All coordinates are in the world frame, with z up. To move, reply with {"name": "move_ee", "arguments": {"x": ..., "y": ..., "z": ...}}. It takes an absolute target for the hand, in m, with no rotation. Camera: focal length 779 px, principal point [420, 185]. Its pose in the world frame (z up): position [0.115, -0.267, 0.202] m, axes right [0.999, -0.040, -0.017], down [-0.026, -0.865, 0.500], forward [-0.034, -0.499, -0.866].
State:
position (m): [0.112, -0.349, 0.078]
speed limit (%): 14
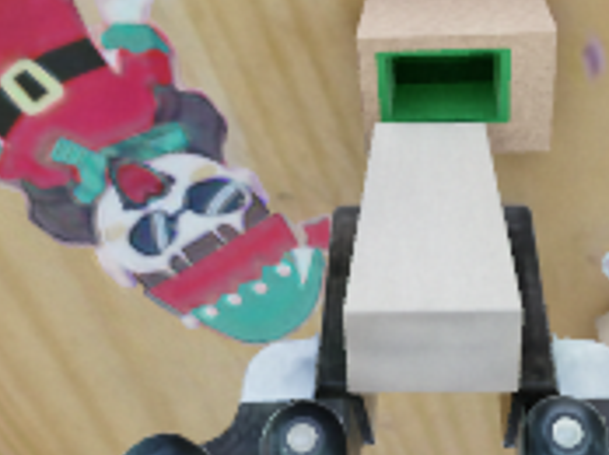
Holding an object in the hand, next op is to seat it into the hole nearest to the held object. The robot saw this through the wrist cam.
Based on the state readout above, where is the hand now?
[0.112, -0.349, 0.078]

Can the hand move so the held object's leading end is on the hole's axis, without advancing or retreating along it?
{"name": "move_ee", "arguments": {"x": 0.116, "y": -0.337, "z": 0.078}}

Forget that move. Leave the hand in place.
{"name": "move_ee", "arguments": {"x": 0.112, "y": -0.349, "z": 0.078}}

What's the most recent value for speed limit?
14%
